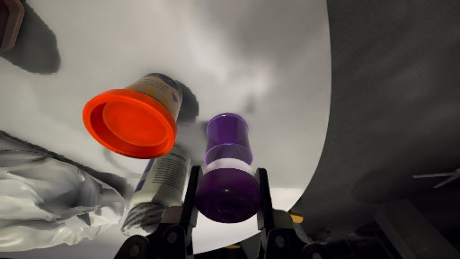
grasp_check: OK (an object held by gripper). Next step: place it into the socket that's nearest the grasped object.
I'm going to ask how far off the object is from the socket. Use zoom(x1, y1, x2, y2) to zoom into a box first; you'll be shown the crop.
zoom(150, 110, 280, 240)
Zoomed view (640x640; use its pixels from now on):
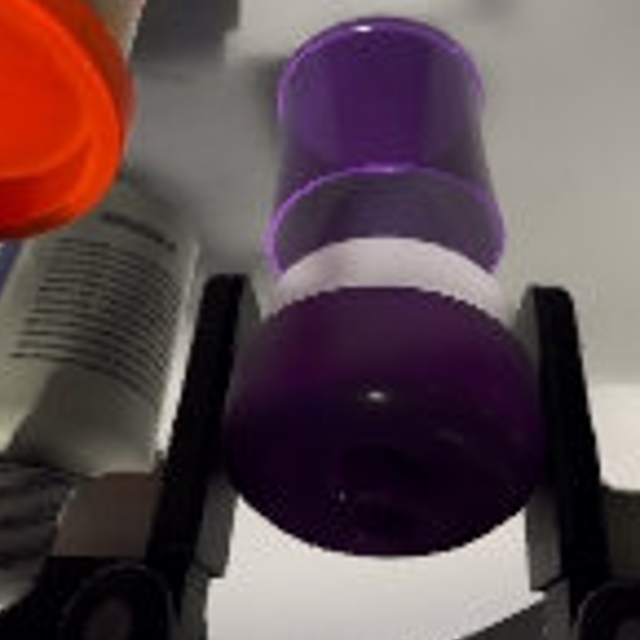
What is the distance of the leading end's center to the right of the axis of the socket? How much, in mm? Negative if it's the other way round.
-0.3
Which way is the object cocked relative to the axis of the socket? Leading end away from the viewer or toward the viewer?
Away
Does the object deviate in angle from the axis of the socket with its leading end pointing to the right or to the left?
Right
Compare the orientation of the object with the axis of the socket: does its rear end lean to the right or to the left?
Left
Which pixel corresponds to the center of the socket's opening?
(386, 248)
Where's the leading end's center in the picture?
(388, 323)
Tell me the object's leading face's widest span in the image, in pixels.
241 px
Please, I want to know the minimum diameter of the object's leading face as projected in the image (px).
157 px
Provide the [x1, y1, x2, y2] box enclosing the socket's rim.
[273, 169, 498, 313]
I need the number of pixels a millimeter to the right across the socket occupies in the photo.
5.5
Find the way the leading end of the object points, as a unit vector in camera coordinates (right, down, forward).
[0.03, -0.56, 0.83]
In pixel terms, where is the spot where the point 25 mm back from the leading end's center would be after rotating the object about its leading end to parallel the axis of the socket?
(394, 482)
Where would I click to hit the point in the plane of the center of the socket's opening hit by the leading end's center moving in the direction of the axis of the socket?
(384, 248)
